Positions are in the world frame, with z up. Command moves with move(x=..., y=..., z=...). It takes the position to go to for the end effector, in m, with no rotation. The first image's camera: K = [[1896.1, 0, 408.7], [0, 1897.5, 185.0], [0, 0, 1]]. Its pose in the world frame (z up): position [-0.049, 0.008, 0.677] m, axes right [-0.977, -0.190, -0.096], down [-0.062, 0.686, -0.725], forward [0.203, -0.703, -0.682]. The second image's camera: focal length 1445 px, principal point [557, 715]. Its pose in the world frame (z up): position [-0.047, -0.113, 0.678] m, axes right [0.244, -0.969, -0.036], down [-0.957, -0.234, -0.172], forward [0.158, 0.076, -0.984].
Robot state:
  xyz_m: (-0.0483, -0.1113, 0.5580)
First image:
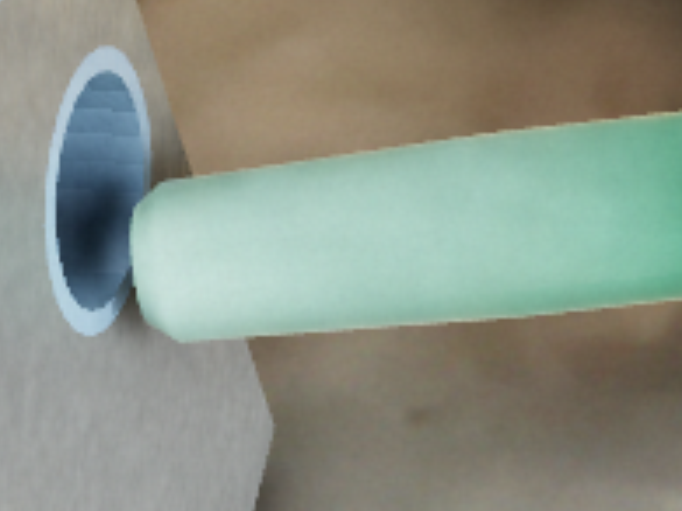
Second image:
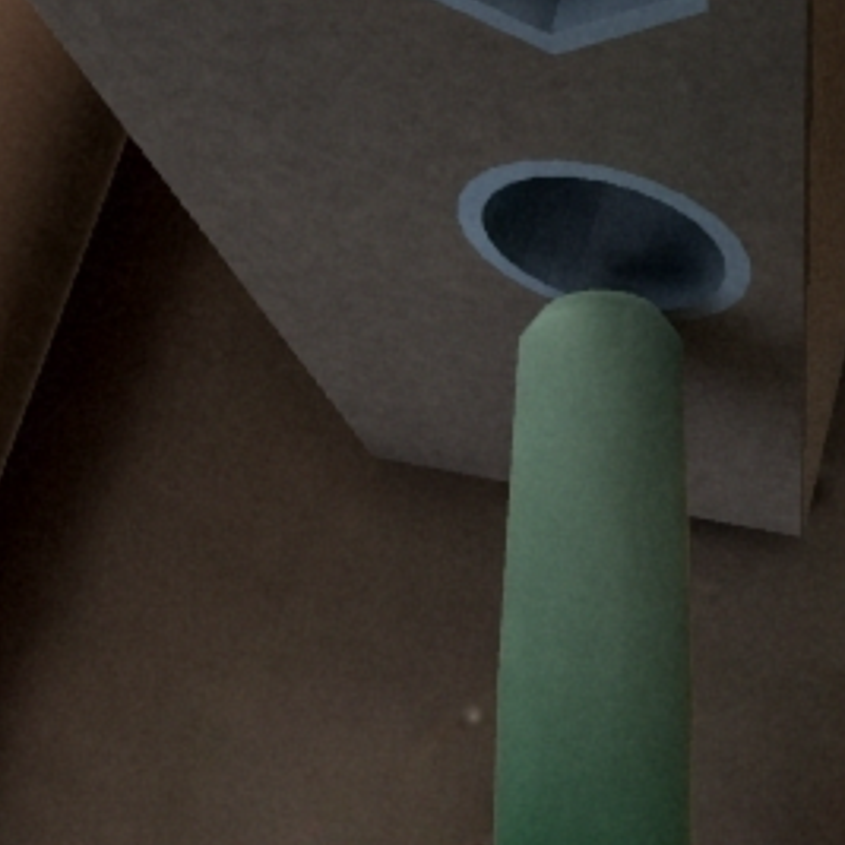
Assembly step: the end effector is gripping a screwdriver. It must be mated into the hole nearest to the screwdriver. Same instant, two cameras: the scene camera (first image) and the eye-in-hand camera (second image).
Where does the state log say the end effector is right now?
(-0.0483, -0.1113, 0.5580)
